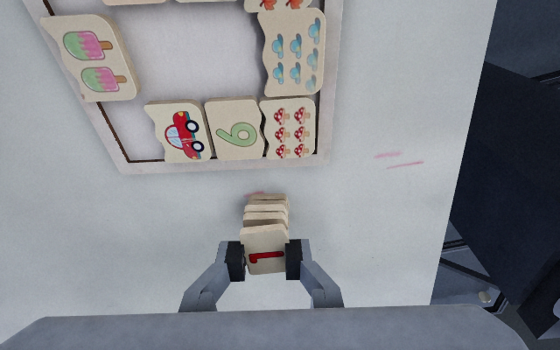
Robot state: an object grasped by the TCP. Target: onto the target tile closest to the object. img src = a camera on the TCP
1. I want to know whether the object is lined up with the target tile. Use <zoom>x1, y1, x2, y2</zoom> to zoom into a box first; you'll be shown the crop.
<zoom>210, 190, 310, 290</zoom>
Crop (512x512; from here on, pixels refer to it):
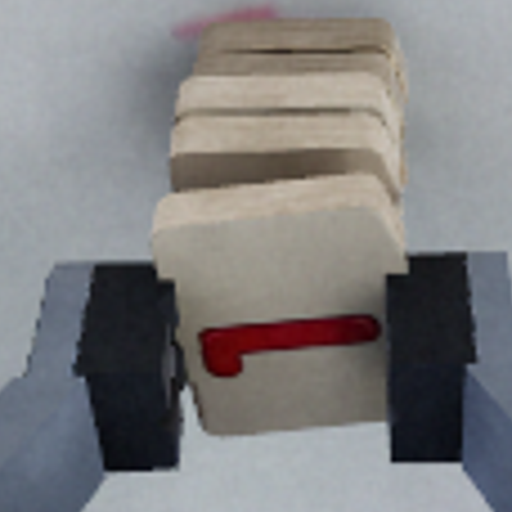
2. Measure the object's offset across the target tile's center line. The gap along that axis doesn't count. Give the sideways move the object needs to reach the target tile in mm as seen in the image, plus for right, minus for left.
-1.0 mm
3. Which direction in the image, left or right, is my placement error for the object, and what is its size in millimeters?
Right, 1.0 mm
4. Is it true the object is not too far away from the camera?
Yes
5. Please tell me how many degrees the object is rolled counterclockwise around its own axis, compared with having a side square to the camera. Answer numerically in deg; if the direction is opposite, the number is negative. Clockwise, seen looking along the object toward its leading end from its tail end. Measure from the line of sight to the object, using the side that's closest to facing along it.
10
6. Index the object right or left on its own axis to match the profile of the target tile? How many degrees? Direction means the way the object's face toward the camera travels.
Right, 6°
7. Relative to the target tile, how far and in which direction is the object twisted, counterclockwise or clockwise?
It's twisted 6° counterclockwise.
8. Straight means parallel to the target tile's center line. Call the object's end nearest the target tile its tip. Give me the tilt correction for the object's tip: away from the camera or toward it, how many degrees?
Toward the camera, 8°
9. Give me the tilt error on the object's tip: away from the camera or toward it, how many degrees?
Away from the camera, 8°
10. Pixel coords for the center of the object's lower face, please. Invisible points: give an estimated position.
x=296, y=292
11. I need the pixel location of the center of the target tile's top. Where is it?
x=290, y=244
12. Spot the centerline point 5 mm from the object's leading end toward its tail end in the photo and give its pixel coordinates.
x=295, y=324
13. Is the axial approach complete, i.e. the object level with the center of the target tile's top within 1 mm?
No
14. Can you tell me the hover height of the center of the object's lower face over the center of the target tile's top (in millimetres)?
9.8 mm
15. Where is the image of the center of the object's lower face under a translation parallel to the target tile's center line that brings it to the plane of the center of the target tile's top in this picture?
x=298, y=226
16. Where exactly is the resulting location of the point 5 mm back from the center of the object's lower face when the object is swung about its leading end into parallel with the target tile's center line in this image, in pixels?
x=294, y=328
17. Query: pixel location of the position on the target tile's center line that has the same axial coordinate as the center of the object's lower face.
x=287, y=309
